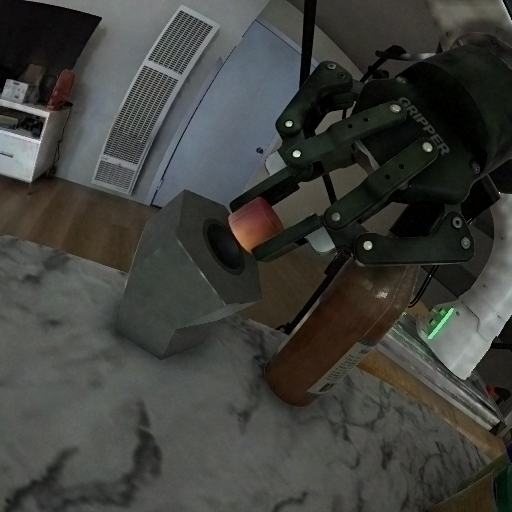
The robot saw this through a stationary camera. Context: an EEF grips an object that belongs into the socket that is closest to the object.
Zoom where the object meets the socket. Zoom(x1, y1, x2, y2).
zoom(200, 190, 310, 300)
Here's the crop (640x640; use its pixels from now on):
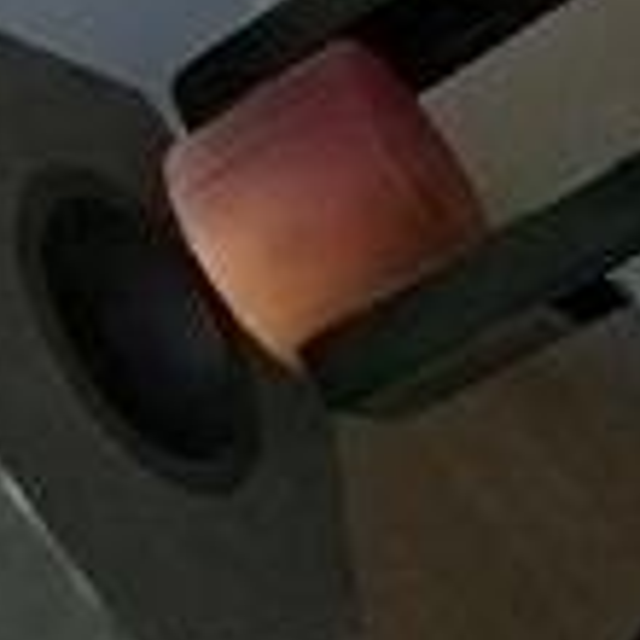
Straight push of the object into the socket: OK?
Not yet. Tilt the object's back end 4 degrees to the near side, pivoting on its leading end. Then guide it straight in.
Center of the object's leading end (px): (249, 259)
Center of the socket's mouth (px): (145, 325)
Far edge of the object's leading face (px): (282, 239)
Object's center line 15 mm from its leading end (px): (384, 172)
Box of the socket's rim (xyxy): [42, 195, 239, 461]
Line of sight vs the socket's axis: 63 degrees
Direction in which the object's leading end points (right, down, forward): [-0.81, 0.49, 0.31]
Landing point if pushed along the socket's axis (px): (147, 322)
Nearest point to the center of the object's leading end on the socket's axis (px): (248, 262)
